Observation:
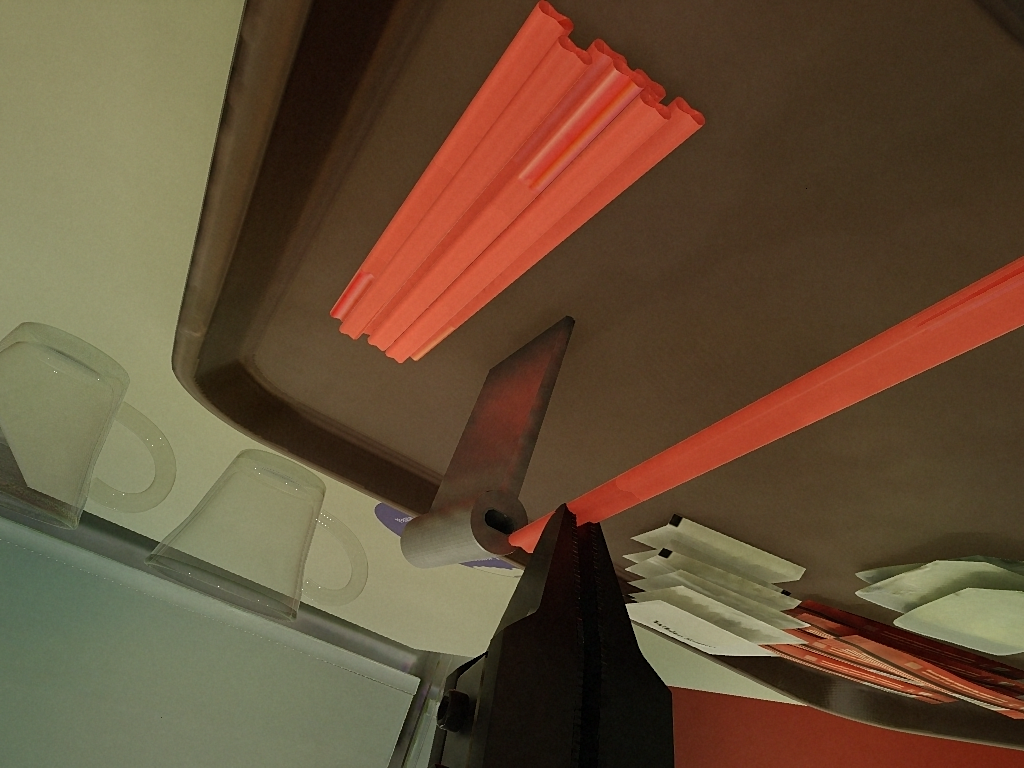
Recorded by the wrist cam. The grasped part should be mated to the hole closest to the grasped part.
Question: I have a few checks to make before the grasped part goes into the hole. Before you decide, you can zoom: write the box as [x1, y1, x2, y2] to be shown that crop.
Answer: [470, 490, 580, 600]
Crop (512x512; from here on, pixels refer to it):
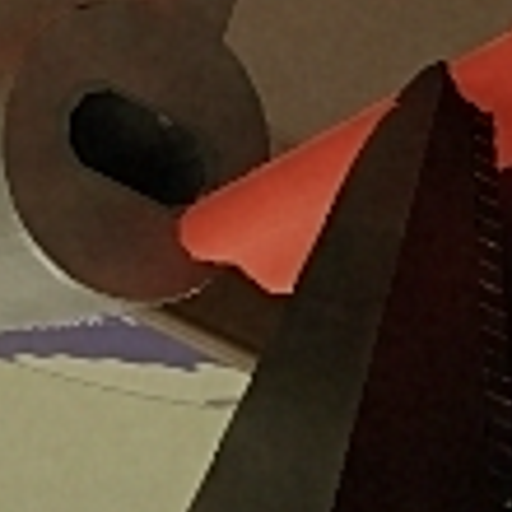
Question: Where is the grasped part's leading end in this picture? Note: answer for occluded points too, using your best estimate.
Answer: (241, 248)
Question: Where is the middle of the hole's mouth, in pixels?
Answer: (138, 148)
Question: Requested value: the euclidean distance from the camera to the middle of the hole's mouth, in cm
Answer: 15.7 cm
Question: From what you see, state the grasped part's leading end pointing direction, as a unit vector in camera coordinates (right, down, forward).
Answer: [-0.42, 0.40, 0.82]
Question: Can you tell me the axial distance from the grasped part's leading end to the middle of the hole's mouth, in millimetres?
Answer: 2.0 mm
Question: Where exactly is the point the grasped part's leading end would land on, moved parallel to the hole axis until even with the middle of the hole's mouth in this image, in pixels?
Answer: (221, 252)
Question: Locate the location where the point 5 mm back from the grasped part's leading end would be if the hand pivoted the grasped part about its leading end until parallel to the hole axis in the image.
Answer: (292, 238)
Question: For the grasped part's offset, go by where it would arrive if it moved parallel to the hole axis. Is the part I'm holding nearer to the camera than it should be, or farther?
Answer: It's farther than it should be.
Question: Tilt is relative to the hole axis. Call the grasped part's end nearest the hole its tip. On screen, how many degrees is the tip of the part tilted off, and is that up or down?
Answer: 7°, down
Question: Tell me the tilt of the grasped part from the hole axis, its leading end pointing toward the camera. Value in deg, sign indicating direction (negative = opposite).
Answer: 0
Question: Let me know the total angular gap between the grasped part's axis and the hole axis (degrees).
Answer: 7 degrees
